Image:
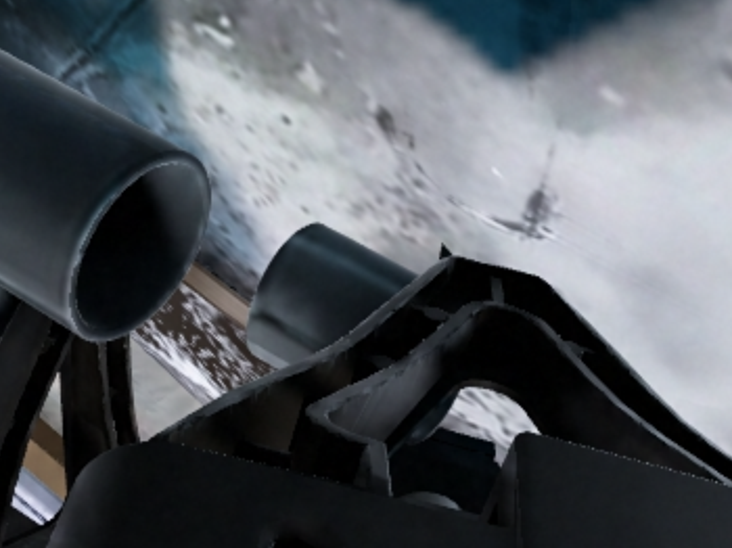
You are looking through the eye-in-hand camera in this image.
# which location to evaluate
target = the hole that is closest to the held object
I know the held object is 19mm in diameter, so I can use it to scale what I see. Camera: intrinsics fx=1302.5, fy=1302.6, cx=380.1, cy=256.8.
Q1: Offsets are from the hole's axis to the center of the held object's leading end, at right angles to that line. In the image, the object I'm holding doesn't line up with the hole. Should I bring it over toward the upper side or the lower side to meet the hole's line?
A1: lower
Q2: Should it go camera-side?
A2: Yes.
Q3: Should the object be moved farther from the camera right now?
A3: No
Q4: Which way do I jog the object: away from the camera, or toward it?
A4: toward
